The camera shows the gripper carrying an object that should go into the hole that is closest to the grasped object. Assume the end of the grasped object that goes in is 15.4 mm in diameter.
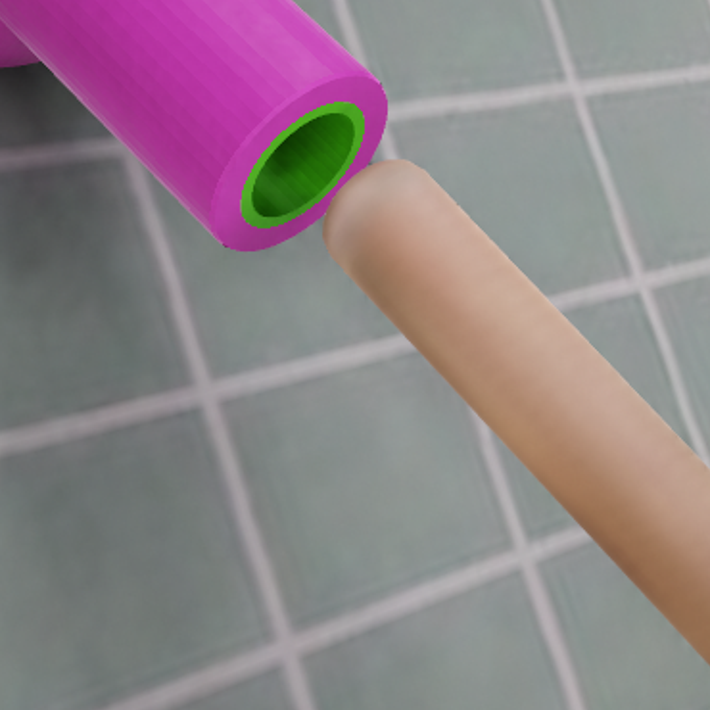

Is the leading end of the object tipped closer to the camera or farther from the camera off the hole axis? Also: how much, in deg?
6° closer
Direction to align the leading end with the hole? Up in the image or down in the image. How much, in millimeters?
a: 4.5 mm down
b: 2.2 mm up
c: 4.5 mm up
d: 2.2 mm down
d
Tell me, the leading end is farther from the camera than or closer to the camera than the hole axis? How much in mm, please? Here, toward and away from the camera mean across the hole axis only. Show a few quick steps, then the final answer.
Leading end at (357, 191), hole at (304, 166)
Gap along the axis ≈ 7.1 mm
Pushed straight in, it lands at (319, 155)
Its miss has a component of 3.2 px farther from the camera
Scale that way ≈ 3.85 px/mm
Offset = 3.2 / 3.85 = 0.8 mm
Answer: 0.8 mm farther
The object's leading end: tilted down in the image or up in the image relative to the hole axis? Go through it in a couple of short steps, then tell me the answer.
Leading end at (357, 191)
50 mm back along its center line: (642, 493)
If it were straight, that would be at (652, 475)
The difference has a component of 20.7 px down in the image
At about 8.9 px/mm, that's 20.7 / 8.9 = 2.3 mm
Its rear end leans asin(2.3 / 50) = 3° that way, so its leading end points up in the image
Answer: Up
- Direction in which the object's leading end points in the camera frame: [-0.67, -0.71, 0.23]
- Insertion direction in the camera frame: [-0.69, -0.65, 0.32]
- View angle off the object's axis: 70°
